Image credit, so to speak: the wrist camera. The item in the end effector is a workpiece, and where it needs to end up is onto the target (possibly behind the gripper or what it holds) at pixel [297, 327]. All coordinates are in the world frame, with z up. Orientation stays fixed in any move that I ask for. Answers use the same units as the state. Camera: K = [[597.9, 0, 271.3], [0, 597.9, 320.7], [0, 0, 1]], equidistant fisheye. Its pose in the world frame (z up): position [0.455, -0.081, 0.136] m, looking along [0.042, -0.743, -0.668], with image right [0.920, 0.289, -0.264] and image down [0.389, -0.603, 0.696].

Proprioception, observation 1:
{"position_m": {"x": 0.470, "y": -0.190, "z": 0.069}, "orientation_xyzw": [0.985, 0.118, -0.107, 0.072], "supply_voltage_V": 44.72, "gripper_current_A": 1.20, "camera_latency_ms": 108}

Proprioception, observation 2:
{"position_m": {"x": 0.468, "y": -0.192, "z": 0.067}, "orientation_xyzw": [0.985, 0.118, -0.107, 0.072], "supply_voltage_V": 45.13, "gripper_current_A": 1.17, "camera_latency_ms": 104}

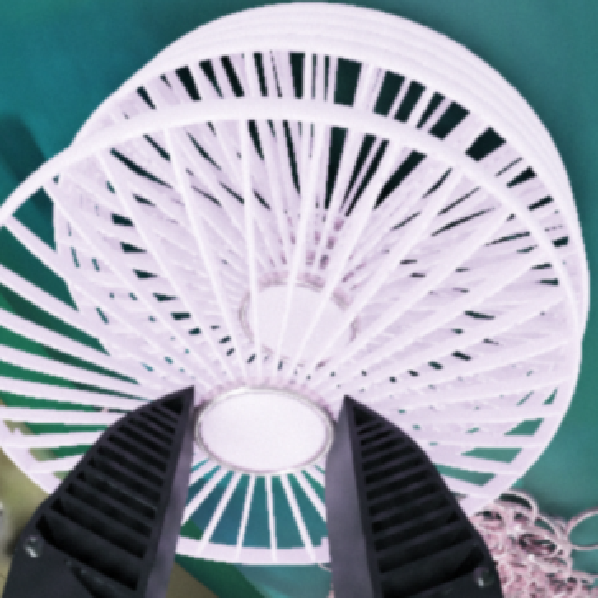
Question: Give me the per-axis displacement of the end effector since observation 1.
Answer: {"x": -0.002, "y": -0.002, "z": -0.002}
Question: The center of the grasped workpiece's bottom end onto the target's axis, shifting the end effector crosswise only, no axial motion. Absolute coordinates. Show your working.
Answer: Now at {"x": 0.468, "y": -0.192, "z": 0.067}
Move by {"x": 0.002, "y": 0.003, "z": 0.000}
x: 0.468 + 0.002 = 0.470
y: -0.192 + 0.003 = -0.189
z: 0.067 + 0.000 = 0.067
Answer: {"x": 0.470, "y": -0.189, "z": 0.067}
